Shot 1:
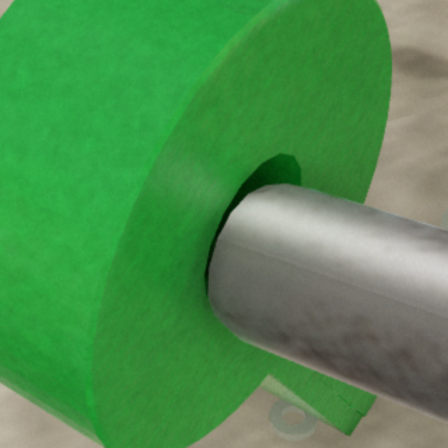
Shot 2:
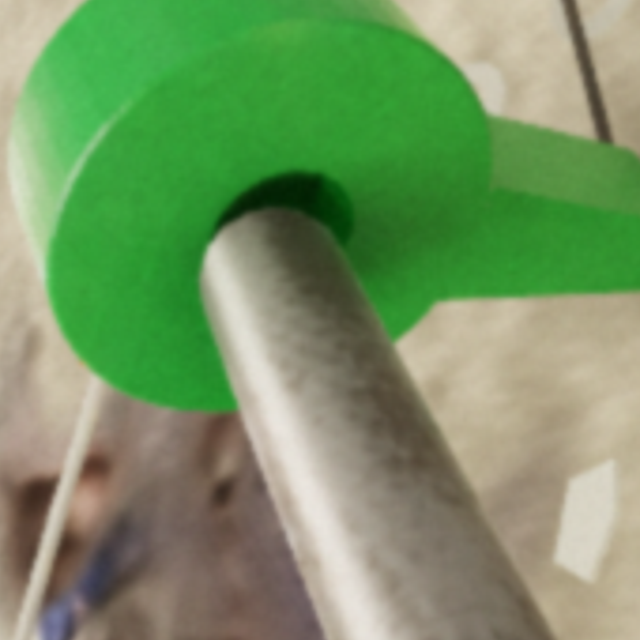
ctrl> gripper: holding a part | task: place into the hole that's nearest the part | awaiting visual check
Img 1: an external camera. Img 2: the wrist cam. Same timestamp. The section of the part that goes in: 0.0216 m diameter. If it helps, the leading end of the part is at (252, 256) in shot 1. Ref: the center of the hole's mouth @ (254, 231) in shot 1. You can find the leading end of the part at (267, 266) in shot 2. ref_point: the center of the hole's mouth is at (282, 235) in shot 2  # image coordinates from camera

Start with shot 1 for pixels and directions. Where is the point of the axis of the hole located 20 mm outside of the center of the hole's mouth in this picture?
(388, 295)
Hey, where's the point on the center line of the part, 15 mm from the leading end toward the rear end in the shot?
(353, 292)
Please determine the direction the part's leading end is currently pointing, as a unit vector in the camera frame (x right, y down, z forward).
[-0.67, -0.27, 0.69]
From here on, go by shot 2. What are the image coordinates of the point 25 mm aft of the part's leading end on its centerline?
(311, 365)
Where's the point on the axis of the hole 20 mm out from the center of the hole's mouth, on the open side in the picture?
(334, 319)
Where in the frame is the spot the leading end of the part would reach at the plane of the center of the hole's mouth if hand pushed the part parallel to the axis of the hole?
(261, 255)
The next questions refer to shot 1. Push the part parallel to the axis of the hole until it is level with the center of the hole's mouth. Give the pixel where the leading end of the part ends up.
(235, 248)
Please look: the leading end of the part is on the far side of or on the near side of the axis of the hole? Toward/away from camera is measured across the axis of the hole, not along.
near side
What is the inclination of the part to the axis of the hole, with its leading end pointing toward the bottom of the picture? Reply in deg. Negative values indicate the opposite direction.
6
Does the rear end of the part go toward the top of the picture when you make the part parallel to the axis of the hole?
no
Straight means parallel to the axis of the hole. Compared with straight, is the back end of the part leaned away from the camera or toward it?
Toward the camera
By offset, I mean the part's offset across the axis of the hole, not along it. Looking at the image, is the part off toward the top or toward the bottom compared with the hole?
It's off toward the bottom of the image.
